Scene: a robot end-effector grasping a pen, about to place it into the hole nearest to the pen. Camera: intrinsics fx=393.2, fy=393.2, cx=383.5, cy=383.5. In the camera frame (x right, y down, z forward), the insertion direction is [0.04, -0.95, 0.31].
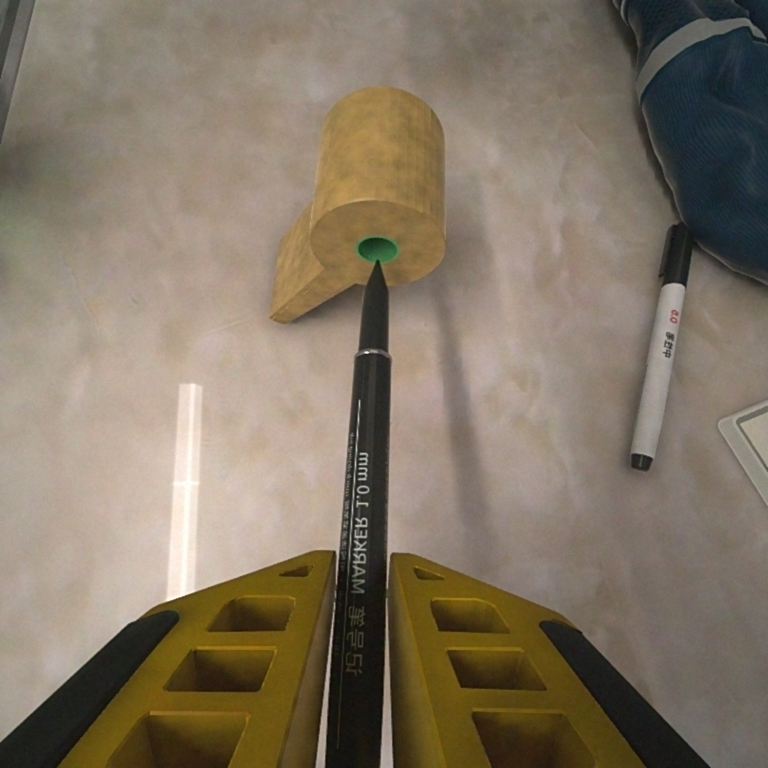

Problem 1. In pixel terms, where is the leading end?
(378, 259)

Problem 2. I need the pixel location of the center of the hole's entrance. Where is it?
(377, 250)

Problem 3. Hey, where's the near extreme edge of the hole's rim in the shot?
(378, 237)

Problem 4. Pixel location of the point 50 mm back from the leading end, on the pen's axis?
(371, 390)

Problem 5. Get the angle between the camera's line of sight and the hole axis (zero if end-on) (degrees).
53 degrees

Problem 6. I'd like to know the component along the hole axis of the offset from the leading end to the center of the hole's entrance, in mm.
4.6 mm

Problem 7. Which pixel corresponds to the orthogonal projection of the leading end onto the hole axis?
(376, 261)

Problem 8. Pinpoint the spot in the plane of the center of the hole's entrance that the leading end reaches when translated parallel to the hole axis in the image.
(378, 247)

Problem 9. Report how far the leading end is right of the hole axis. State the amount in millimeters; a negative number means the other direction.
0.4

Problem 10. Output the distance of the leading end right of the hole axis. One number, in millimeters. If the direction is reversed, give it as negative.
0.4

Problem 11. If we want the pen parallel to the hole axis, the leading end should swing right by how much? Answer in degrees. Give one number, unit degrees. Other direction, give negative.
0

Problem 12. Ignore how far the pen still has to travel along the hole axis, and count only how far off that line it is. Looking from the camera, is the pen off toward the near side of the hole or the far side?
Near side

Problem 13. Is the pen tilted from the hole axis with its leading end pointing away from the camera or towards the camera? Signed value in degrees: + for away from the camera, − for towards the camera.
12

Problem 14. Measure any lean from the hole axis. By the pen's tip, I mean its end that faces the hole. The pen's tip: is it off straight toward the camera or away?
Away, by 12°.
